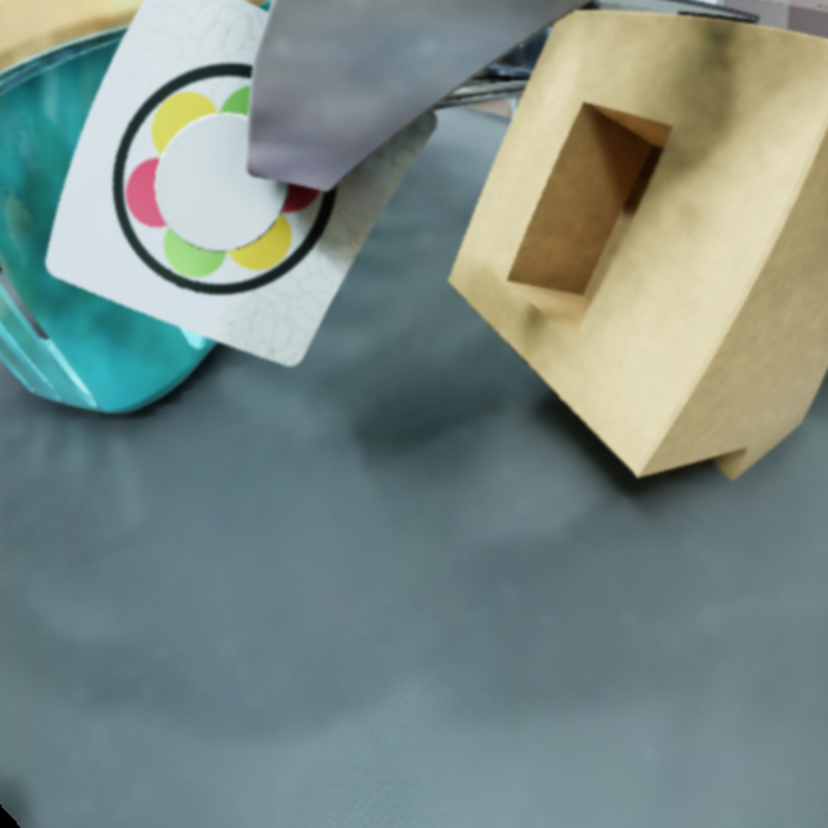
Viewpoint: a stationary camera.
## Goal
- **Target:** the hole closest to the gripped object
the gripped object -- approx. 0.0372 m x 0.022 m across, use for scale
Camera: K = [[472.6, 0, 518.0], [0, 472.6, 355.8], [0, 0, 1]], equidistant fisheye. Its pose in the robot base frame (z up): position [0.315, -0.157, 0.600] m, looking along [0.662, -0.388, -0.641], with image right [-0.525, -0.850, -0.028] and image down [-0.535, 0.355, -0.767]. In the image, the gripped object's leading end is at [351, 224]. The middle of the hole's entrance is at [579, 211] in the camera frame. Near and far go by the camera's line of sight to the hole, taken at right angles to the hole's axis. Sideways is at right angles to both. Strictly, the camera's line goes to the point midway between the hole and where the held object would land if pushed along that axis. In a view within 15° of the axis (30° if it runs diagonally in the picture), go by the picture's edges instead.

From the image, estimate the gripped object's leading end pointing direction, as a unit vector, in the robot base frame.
[-0.13, -0.74, -0.66]

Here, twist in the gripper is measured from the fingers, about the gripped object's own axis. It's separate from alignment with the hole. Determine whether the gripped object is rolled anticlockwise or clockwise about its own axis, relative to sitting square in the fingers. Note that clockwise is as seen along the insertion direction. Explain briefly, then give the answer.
Across its leading end, its midline runs from [295, 331] to [422, 111]
Square in the fingers, that would run from [295, 325] to [425, 112]
So it's rolled about 5° anticlockwise
Answer: anticlockwise

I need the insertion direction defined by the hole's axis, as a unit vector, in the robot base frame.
[0.00, -0.88, -0.47]

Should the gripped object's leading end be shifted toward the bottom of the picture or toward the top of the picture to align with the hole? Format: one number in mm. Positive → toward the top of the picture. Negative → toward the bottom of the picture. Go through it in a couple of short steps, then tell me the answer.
Leading end at [351, 224], hole at [579, 211]
Gap along the axis ≈ 35.9 mm
Pushed straight in, it lands at [540, 263]
Its miss has a component of 61.9 px toward the bottom of the picture
Scale that way ≈ 5.62 px/mm
Offset = 61.9 / 5.62 = 11.0 mm
Answer: +11.0

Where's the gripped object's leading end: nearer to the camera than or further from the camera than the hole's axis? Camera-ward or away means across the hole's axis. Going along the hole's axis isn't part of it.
further

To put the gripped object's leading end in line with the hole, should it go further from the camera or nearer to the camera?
nearer

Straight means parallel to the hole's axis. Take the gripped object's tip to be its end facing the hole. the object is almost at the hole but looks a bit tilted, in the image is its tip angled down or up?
its tip is angled down.

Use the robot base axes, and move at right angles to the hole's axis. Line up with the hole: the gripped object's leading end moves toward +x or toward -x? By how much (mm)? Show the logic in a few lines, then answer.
Move toward the bottom of the picture ≈ -11.0 mm, along [-0.18, 0.46, -0.87]
Move further from the camera ≈ -5.9 mm, along [0.98, 0.08, -0.16]
x: -11.0 × -0.18 + -5.9 × 0.98 = -3.8 mm
Answer: 3.8 mm -x

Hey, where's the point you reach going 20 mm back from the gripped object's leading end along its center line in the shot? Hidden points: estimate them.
[225, 163]

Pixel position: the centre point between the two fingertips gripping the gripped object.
[278, 144]

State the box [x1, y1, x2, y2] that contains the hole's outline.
[505, 101, 674, 339]

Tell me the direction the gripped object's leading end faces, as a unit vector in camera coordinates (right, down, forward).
[0.71, 0.32, 0.63]

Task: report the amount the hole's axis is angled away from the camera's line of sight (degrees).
46

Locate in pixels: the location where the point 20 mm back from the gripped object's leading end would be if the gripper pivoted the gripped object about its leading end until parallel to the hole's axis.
[211, 202]
